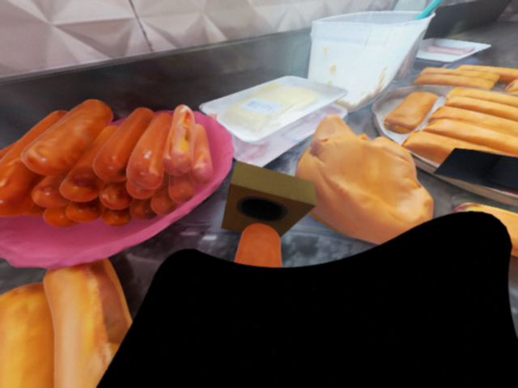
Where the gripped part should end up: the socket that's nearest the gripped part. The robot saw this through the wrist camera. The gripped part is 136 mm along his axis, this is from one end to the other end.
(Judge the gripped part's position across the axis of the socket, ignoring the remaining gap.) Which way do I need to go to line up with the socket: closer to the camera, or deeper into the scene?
Closer to the camera.
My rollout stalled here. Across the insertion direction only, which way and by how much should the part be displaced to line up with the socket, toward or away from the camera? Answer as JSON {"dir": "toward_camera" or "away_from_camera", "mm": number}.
{"dir": "toward_camera", "mm": 7.0}
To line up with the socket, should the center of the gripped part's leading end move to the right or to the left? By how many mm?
0.7 mm left
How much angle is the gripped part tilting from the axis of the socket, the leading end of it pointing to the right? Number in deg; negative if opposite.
-1
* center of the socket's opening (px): (261, 210)
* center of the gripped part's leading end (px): (261, 225)
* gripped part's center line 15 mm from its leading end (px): (259, 247)
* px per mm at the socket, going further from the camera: 0.8
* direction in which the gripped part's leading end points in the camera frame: [0.09, -0.78, 0.62]
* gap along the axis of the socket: 7.6 mm
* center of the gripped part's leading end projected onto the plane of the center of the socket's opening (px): (262, 215)
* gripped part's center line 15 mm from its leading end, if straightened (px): (258, 247)
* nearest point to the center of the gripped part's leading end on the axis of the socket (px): (260, 220)
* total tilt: 1 degree
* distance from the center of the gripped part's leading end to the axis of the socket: 7.1 mm
